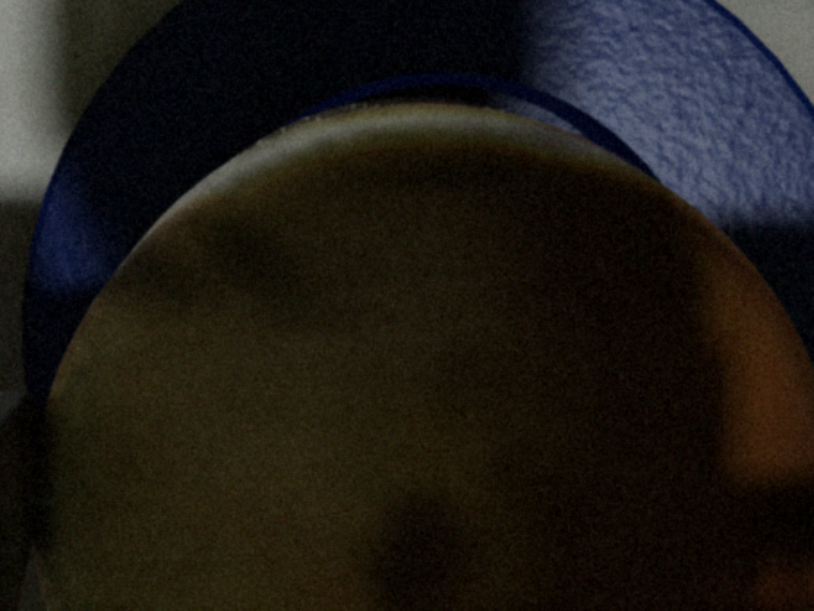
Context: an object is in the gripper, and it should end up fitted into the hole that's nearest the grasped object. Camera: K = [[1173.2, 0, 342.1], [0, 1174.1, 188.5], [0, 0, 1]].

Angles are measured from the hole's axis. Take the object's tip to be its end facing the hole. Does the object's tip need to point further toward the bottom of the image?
Yes
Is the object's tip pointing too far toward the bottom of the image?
No
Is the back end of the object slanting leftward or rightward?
It slants rightward.
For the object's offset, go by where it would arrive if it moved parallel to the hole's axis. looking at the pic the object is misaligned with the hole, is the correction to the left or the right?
to the right
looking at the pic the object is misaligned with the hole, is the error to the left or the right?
to the left
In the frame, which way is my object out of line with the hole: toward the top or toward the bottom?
bottom
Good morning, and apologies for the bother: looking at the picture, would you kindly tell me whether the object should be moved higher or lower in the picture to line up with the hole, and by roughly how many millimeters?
Higher, by 2.3 mm
